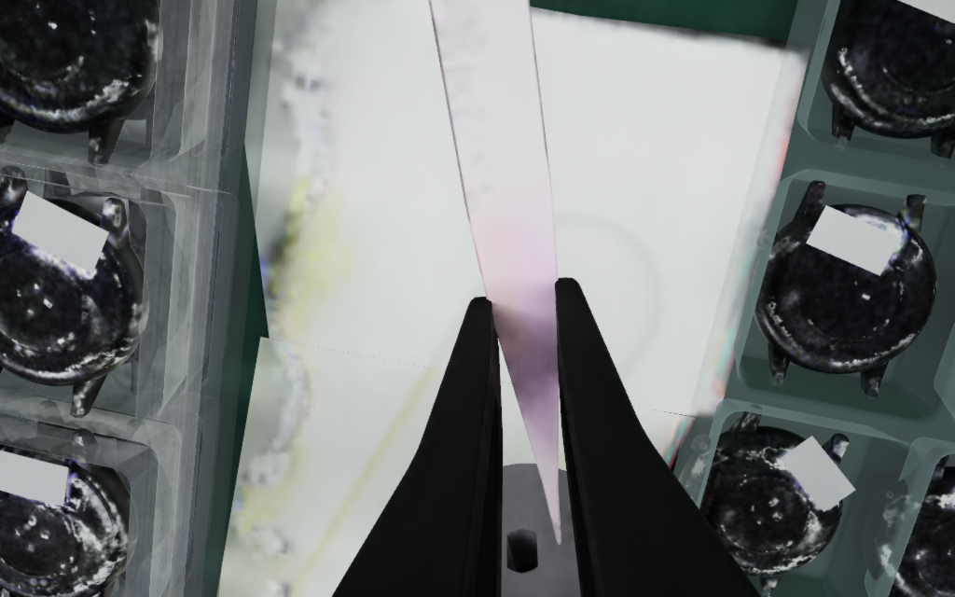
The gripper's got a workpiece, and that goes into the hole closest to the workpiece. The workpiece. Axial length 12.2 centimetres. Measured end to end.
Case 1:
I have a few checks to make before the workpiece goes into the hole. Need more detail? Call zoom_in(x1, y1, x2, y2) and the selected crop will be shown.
zoom_in(500, 447, 650, 597)
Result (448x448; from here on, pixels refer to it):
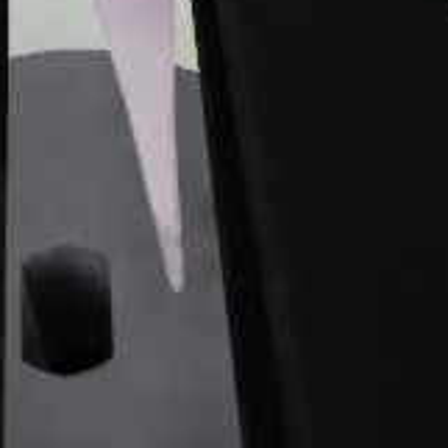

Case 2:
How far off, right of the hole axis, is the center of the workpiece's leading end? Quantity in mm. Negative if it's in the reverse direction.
8.7

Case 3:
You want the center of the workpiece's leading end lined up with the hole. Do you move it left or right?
left
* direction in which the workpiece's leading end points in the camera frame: [0.15, 0.73, 0.67]
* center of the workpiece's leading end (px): [175, 254]
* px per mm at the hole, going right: 13.6
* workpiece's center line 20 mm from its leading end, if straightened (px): [152, 118]
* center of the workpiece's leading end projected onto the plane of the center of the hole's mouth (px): [177, 266]

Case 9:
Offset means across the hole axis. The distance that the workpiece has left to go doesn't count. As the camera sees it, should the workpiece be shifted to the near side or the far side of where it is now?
the near side

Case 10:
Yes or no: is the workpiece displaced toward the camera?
No

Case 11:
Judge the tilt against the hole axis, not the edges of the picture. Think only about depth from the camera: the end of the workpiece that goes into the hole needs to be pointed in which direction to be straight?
Away from the camera
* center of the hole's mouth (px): [66, 309]
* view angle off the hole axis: 25 deg
